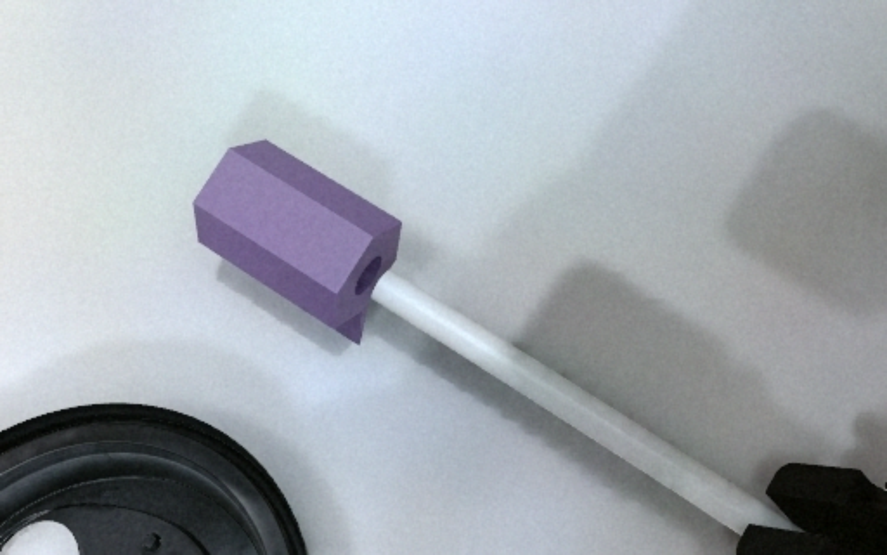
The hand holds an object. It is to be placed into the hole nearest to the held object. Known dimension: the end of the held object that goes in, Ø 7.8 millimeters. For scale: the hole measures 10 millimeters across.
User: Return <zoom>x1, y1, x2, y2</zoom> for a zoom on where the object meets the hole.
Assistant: <zoom>330, 170, 510, 350</zoom>
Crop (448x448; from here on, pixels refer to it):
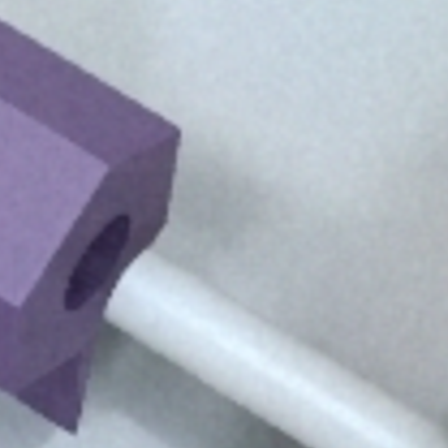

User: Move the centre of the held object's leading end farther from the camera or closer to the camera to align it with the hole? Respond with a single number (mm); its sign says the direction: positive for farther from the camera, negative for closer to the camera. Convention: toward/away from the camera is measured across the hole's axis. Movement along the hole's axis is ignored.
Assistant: -1.6

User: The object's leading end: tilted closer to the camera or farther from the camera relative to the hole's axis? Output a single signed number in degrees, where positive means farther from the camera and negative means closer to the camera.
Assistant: -1.5
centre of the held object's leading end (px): (129, 283)
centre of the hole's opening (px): (97, 262)
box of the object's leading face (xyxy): [104, 246, 154, 319]
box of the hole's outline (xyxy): [64, 213, 130, 311]
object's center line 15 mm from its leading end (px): (270, 374)
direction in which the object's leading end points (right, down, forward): [-0.83, -0.52, 0.19]
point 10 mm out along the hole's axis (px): (191, 321)
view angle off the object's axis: 75.9°
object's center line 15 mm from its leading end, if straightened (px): (271, 372)
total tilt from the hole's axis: 1.7°
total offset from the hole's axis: 1.6 mm
